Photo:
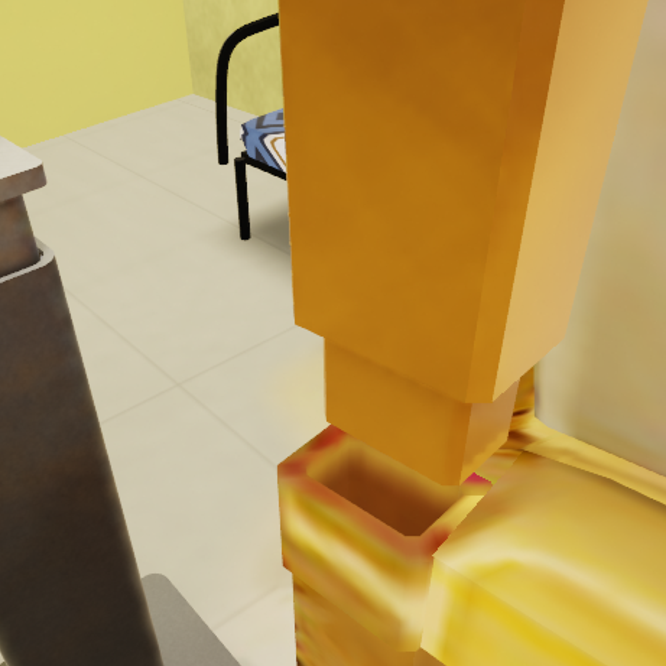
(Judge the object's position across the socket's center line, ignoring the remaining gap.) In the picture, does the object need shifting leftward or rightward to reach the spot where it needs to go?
It needs shifting leftward.

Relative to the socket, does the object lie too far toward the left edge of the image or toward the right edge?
It lies too far toward the right edge.

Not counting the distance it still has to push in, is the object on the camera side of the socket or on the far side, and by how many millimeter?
On the camera side, 9.3 mm.

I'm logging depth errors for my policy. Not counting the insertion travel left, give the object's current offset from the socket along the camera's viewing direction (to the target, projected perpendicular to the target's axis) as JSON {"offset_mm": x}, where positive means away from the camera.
{"offset_mm": -9.3}
